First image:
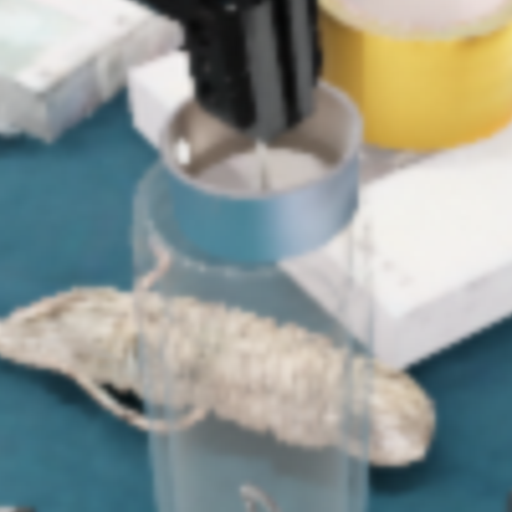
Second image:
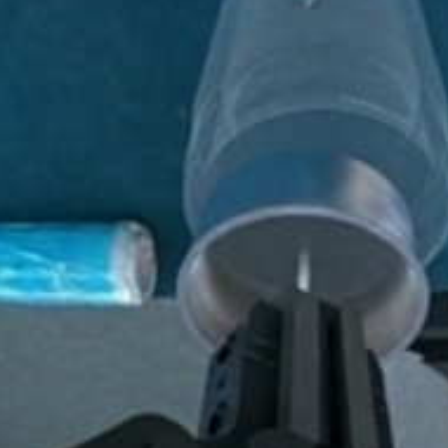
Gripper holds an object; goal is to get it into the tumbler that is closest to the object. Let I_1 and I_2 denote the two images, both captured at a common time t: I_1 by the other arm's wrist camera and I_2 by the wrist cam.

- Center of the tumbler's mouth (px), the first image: (251, 199)
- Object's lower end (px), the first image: (266, 201)
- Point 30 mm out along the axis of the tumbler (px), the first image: (247, 101)
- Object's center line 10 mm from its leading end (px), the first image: (263, 169)
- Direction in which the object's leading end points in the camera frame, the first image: [0.07, 0.68, 0.73]
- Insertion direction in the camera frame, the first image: [0.02, 0.68, 0.74]
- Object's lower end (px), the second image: (305, 237)
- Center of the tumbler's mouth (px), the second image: (321, 212)
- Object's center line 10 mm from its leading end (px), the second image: (303, 267)
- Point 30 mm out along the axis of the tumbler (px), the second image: (321, 314)
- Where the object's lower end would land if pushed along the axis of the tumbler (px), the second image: (305, 229)
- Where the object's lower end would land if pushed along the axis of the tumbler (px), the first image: (267, 210)
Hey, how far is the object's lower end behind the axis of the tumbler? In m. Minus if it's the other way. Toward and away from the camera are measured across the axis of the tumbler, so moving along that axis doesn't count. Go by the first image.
-0.0047
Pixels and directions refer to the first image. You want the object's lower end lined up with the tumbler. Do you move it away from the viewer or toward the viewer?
Away
